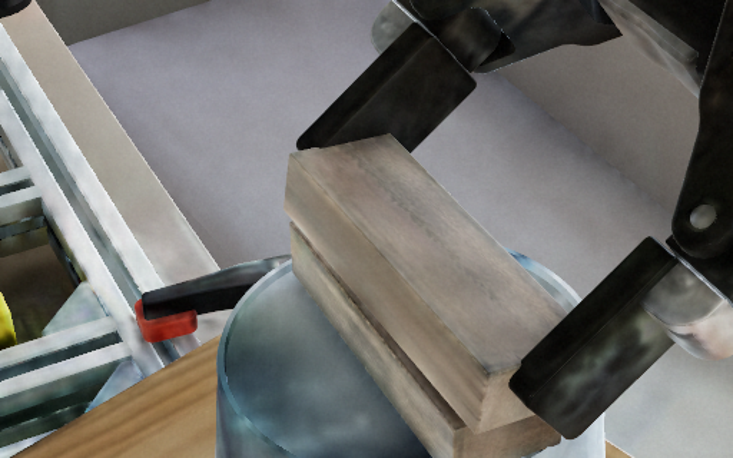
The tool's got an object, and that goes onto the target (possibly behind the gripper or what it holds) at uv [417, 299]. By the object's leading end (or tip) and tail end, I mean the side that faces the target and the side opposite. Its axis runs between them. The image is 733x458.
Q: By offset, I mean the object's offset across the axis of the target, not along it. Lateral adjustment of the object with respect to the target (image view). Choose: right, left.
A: Left
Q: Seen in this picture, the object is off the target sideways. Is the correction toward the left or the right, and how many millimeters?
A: Toward the left, 1.2 mm
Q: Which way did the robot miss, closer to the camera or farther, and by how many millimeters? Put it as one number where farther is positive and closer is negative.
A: -7.1 mm
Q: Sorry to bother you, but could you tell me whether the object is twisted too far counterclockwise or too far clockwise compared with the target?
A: Counterclockwise
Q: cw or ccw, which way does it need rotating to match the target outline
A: cw
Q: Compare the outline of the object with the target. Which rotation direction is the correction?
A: Clockwise
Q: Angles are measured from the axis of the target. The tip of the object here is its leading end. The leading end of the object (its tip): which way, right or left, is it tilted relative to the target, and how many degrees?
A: Left, 8°
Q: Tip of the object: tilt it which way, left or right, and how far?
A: 8° to the right
